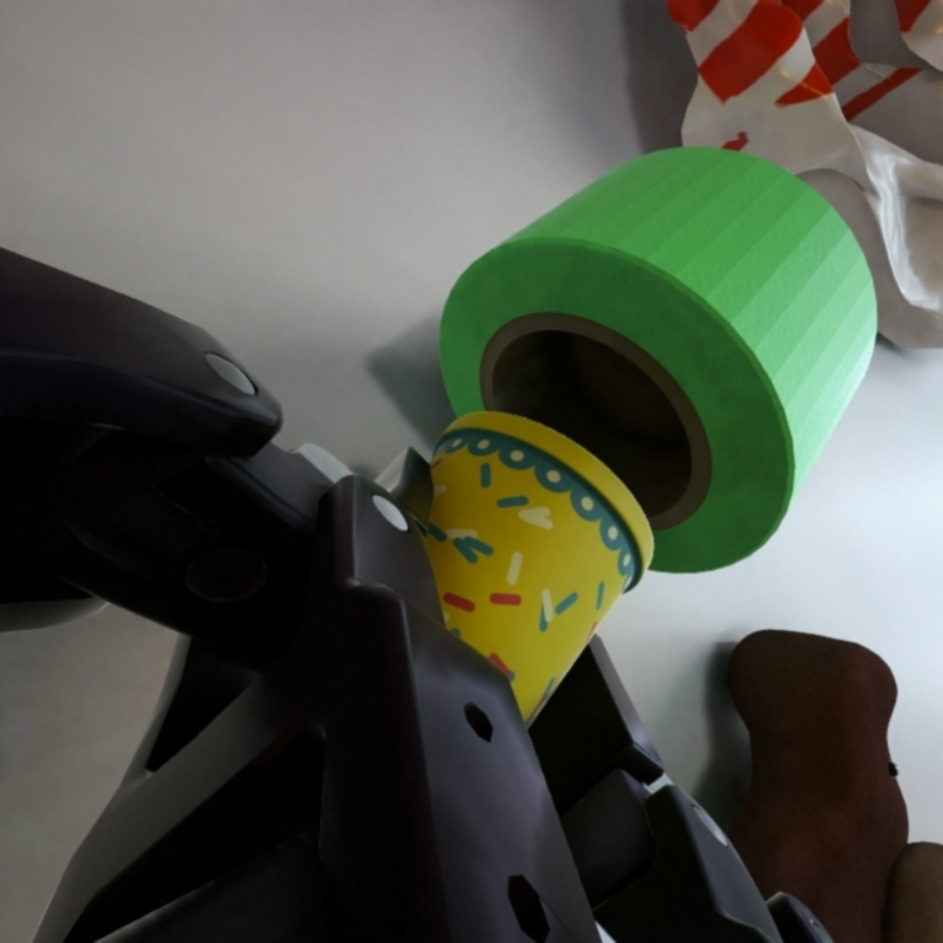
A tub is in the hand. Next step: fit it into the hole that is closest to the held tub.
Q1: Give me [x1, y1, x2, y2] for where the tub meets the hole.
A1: [240, 260, 760, 780]
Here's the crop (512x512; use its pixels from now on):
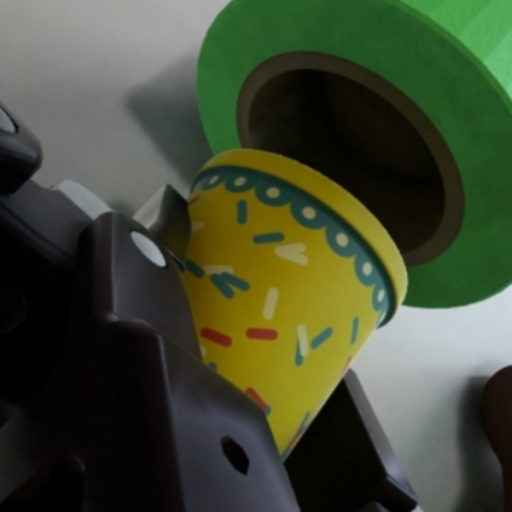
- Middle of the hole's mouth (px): (335,169)
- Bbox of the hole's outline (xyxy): [248, 69, 445, 254]
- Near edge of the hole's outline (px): (394,104)
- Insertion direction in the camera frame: [0.64, -0.61, 0.47]
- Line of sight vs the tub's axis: 61°
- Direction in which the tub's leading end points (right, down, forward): [0.57, -0.68, 0.46]
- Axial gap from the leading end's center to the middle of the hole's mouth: 18.4 mm
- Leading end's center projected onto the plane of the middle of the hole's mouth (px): (344,184)
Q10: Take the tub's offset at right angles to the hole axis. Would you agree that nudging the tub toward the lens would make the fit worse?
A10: No
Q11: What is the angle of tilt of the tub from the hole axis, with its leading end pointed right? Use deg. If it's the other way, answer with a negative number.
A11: -6
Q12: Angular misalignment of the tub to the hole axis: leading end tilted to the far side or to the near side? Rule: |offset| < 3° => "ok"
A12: ok
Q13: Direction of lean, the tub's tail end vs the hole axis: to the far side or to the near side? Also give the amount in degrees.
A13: Far side, 1°
